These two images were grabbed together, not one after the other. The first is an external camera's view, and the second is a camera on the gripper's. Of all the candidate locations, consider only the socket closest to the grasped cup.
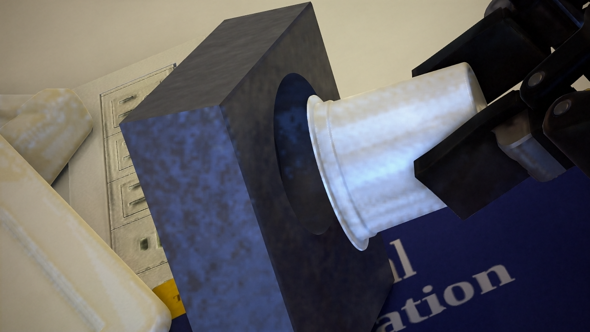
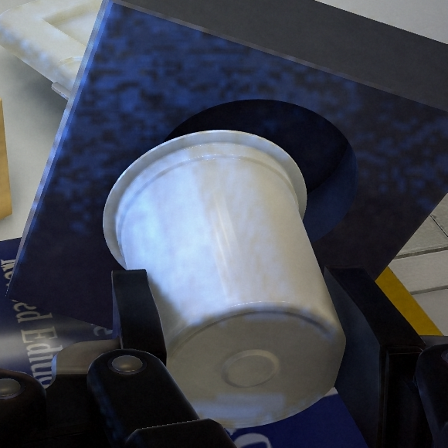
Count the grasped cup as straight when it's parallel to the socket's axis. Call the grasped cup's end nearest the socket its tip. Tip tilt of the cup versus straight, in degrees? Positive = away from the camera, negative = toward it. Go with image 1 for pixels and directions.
-8°
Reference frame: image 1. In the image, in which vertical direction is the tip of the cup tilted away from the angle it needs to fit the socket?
Down
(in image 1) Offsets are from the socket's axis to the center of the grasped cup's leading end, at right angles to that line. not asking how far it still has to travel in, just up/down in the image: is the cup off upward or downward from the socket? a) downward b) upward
a
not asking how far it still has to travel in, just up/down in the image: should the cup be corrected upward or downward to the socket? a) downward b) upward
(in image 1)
b
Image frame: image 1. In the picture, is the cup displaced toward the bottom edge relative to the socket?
Yes
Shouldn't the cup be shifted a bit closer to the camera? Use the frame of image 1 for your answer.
No
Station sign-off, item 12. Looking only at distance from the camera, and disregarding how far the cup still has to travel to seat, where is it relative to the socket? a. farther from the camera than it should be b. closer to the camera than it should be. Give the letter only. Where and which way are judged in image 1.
b
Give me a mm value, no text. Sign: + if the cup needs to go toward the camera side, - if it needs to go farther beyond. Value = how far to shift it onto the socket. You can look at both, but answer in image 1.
-8.4
